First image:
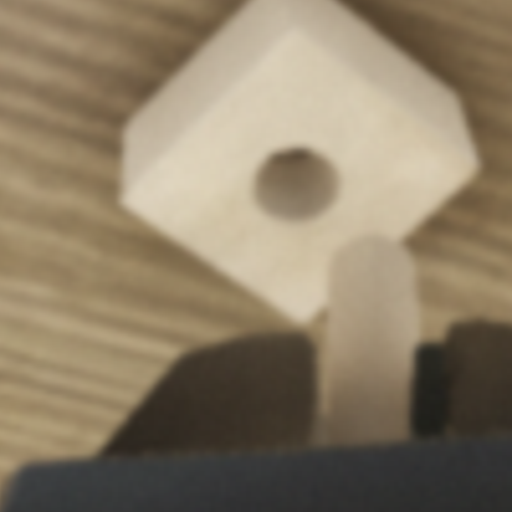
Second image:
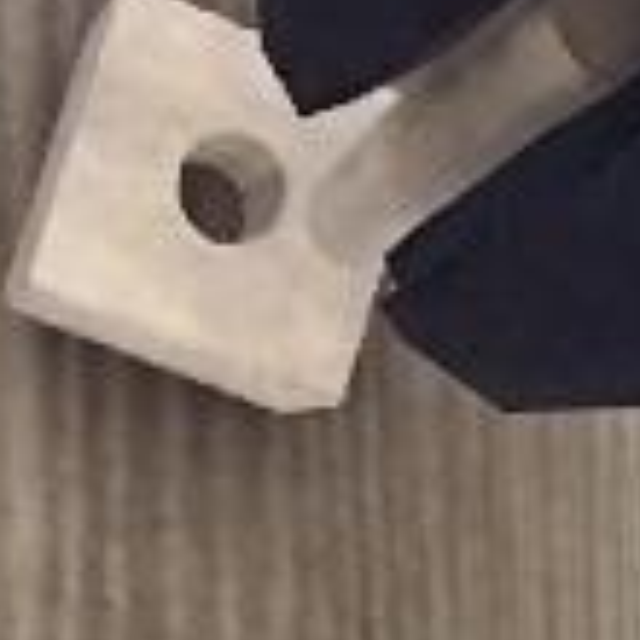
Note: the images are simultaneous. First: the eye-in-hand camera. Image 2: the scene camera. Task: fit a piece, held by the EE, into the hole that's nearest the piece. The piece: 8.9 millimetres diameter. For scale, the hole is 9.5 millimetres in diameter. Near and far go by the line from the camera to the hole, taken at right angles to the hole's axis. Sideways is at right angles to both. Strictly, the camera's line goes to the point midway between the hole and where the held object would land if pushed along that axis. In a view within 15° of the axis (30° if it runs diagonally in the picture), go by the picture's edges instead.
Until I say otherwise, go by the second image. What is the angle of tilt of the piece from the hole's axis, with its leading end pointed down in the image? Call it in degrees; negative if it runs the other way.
5
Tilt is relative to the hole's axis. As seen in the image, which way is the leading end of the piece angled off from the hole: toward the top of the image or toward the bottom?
bottom
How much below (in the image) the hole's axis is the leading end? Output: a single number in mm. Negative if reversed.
7
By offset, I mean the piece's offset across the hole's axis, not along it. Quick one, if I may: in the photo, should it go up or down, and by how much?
Up, 7 mm
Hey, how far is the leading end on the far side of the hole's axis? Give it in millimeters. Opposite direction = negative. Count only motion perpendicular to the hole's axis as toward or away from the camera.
2
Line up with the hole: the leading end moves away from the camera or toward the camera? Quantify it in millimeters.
2 mm toward
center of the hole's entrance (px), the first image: (296,187)
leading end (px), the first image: (371,266)
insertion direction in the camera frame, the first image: [-0.08, -0.40, 0.92]
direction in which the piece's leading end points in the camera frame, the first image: [0.01, -0.40, 0.92]
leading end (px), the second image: (357,215)
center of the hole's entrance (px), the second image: (233,188)
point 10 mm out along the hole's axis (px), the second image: (265,168)
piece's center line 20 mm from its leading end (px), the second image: (448,145)
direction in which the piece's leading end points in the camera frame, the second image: [-0.20, 0.13, 0.97]
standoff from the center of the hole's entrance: 19 mm
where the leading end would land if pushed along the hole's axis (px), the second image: (284,248)
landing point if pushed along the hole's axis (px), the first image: (354,169)
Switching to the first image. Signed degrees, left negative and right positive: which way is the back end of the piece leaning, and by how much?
-5°
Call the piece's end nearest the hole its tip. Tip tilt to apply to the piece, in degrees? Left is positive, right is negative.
+5°
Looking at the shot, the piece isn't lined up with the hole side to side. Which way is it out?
Right
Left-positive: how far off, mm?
-7 mm
